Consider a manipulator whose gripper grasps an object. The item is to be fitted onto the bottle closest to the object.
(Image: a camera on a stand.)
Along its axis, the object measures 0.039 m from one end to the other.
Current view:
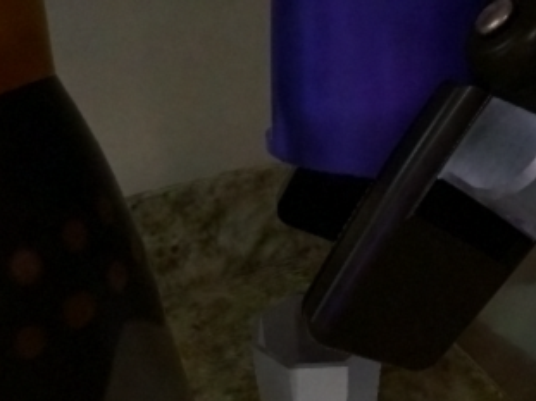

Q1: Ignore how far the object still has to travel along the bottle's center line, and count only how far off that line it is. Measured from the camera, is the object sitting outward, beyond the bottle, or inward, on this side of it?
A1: Outward
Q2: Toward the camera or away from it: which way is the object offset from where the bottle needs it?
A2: Away
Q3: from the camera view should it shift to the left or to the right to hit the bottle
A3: to the left
